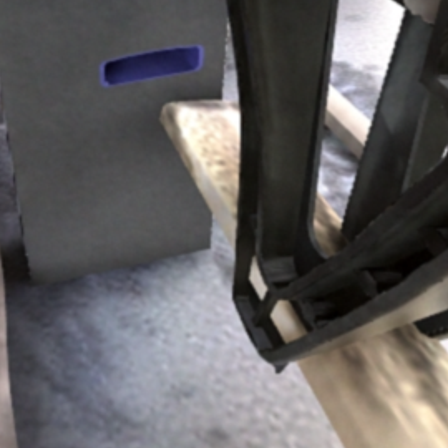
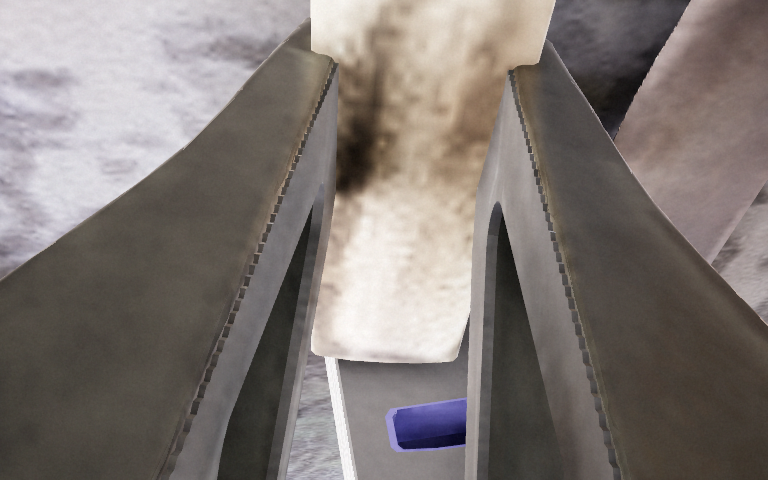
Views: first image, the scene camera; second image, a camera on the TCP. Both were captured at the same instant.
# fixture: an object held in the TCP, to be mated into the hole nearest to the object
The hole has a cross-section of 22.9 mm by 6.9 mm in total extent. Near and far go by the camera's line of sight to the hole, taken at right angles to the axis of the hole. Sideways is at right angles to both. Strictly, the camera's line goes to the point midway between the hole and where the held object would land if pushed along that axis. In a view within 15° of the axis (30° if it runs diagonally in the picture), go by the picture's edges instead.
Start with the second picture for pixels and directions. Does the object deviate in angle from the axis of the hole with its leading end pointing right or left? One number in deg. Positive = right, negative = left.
0.9
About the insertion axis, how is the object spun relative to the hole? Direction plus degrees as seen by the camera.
CW 11.6°
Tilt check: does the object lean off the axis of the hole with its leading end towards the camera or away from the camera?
towards
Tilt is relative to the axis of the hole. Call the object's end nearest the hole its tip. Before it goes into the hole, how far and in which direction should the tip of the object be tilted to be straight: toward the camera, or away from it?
2.8° away from the camera
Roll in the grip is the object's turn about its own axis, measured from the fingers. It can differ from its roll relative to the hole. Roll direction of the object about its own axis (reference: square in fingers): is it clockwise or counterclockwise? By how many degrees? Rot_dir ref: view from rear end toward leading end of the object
3.4° counterclockwise
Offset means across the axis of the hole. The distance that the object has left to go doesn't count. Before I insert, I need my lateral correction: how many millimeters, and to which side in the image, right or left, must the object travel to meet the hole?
15.4 mm, right
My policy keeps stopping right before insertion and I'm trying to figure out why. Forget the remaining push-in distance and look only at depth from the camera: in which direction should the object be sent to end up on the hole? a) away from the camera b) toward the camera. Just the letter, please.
b
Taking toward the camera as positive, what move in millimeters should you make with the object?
6.1 mm
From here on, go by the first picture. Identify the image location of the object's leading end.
(204, 110)
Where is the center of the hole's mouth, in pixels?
(152, 64)
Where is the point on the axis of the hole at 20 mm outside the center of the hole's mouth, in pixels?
(185, 112)
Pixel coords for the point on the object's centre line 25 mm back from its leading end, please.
(254, 184)
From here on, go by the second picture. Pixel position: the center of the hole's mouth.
(469, 421)
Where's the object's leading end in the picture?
(384, 344)
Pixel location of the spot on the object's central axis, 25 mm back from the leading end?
(397, 251)
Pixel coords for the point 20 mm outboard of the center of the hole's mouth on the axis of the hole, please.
(491, 366)
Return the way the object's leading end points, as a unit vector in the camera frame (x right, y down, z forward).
[-0.06, 0.57, 0.82]
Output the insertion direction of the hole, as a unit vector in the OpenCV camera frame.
[-0.07, 0.53, 0.85]
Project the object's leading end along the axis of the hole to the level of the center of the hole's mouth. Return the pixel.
(382, 358)
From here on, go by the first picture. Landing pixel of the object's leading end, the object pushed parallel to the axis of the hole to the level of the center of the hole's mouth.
(195, 99)
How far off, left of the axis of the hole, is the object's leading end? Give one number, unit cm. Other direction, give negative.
-0.35
